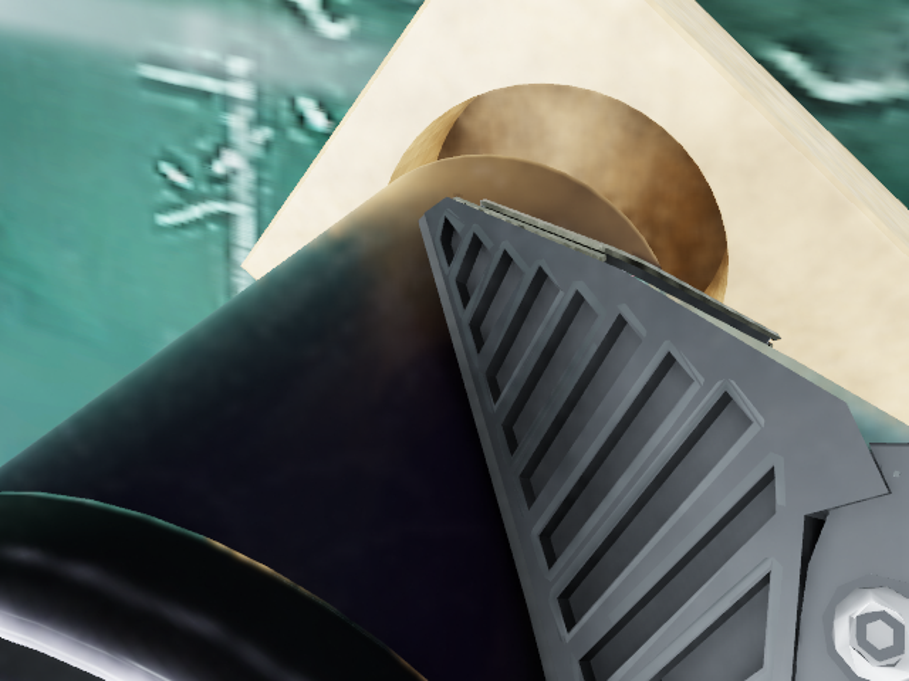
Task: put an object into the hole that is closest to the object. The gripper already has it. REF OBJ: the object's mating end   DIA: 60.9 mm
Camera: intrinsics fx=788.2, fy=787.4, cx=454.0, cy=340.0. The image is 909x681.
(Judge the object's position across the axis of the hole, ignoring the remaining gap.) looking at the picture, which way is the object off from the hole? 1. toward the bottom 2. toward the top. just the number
1

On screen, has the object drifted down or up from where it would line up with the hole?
Down

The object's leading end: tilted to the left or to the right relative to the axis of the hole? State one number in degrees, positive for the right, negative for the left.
0

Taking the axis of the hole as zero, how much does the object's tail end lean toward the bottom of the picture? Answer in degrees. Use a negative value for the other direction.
1
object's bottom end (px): (496, 326)
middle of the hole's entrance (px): (541, 266)
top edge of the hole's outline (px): (551, 83)
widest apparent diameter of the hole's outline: 357 px
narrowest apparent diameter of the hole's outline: 327 px
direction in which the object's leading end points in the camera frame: [0.32, -0.45, 0.84]
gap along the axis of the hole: 9.7 mm
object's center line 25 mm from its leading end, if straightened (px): (450, 398)
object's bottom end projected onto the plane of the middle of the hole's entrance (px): (510, 304)
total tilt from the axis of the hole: 1 degree
